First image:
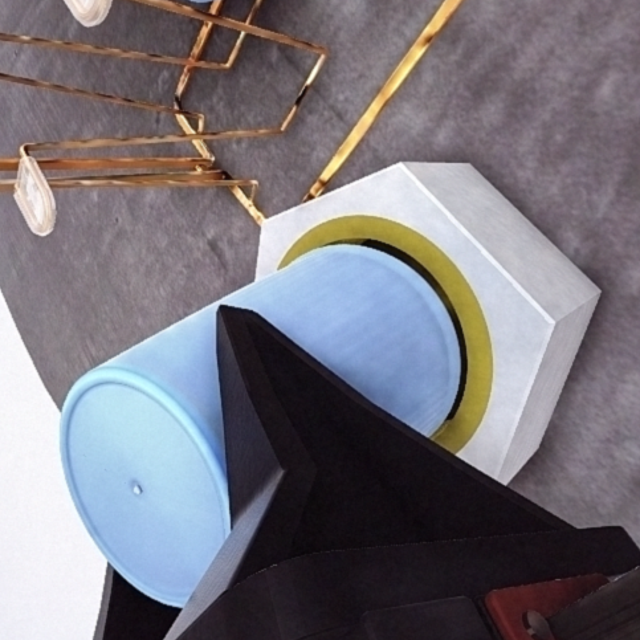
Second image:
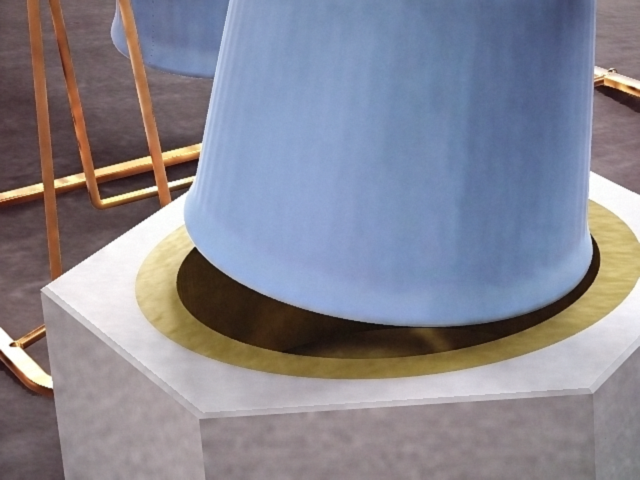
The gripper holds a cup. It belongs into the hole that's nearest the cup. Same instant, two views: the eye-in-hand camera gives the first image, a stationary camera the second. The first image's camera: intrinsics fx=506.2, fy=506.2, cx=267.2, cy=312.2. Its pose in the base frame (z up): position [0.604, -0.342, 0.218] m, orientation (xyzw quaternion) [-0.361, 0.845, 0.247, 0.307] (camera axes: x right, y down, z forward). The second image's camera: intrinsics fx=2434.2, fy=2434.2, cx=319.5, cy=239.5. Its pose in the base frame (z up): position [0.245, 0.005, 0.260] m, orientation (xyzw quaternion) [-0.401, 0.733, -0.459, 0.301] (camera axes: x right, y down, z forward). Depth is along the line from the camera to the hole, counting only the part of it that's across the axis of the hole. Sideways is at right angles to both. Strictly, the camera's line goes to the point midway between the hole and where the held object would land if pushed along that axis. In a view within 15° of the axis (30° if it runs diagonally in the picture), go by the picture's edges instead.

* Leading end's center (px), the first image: [349, 352]
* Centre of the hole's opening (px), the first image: [359, 347]
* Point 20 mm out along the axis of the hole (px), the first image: [328, 360]
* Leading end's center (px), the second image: [387, 229]
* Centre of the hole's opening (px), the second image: [387, 264]
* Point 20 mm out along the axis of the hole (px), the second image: [381, 174]
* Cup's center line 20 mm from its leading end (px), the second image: [398, 140]
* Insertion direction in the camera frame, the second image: [0.07, 0.92, 0.40]
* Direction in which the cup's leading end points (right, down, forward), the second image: [-0.09, 0.89, 0.44]
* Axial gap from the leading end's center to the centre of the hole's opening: 7.8 mm
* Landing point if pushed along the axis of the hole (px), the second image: [390, 264]
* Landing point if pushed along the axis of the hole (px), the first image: [360, 347]
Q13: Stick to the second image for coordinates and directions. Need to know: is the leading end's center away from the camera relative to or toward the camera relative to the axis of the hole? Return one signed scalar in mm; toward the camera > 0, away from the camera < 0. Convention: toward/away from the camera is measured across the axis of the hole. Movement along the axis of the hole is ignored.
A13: 0.0
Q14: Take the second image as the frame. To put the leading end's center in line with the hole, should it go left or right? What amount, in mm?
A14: 0.5 mm left
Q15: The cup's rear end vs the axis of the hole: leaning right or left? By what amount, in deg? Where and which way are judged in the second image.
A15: 10° right
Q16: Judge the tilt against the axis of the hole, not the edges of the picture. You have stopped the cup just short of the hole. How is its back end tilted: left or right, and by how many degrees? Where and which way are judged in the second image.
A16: Right, 10°
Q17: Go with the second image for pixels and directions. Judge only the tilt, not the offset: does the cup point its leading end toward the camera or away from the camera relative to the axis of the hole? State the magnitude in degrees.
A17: 3° away
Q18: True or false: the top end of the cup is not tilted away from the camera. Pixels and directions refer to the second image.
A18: True
